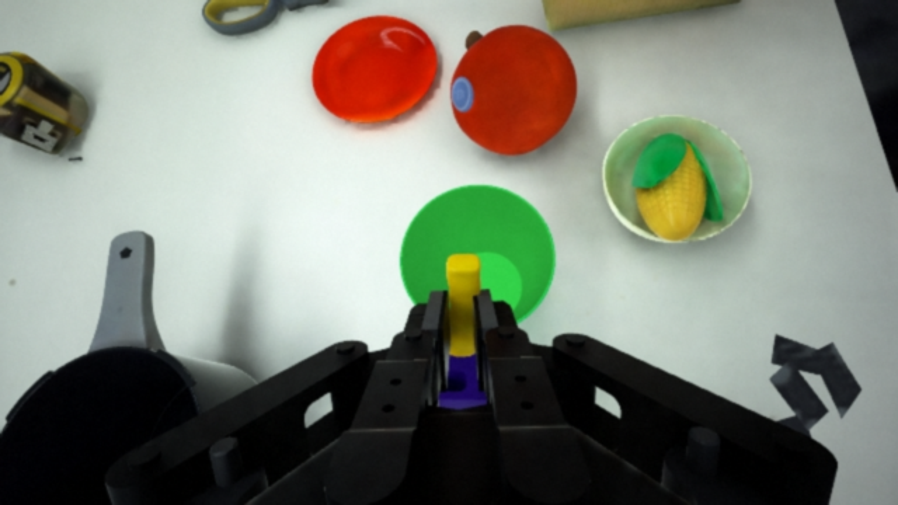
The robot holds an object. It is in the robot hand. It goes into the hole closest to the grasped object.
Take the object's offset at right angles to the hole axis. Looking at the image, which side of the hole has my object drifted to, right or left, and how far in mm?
Right, 4.1 mm
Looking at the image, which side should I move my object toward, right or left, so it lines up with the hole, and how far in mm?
Left, 4.1 mm
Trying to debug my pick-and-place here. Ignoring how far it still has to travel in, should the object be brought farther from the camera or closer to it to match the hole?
Closer
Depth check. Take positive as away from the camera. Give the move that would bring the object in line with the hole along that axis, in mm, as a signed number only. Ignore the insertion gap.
-1.8
